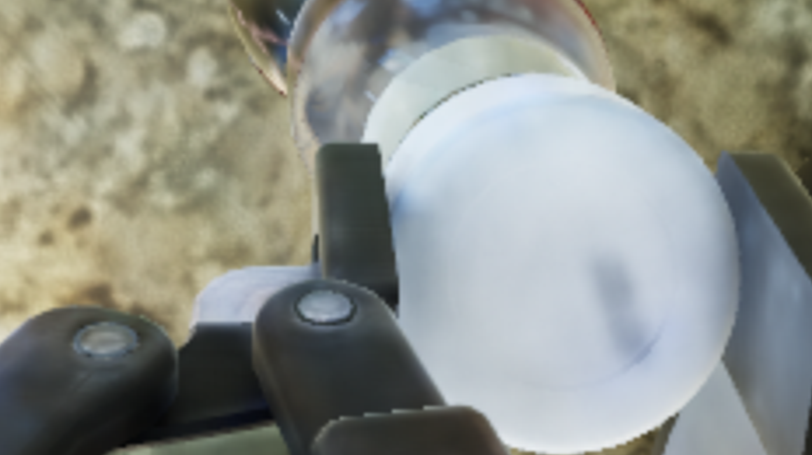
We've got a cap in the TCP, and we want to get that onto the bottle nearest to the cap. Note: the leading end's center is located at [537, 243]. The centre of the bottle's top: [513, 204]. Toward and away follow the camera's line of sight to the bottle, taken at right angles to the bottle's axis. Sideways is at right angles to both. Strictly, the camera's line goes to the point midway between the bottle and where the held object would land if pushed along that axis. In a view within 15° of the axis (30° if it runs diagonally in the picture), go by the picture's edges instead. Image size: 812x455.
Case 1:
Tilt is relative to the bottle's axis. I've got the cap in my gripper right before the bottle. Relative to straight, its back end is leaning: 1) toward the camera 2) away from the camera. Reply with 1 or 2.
1
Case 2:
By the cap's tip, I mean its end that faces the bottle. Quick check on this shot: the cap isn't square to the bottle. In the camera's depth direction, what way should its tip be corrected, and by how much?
Toward the camera, 16°
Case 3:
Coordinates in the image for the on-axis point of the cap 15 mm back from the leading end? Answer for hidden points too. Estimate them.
[556, 267]
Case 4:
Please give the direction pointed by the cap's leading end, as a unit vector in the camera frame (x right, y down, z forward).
[0.00, 0.01, 1.00]
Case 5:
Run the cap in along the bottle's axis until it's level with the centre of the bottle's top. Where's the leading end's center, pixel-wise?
[515, 208]
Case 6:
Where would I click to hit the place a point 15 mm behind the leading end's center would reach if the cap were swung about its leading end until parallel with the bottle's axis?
[572, 301]
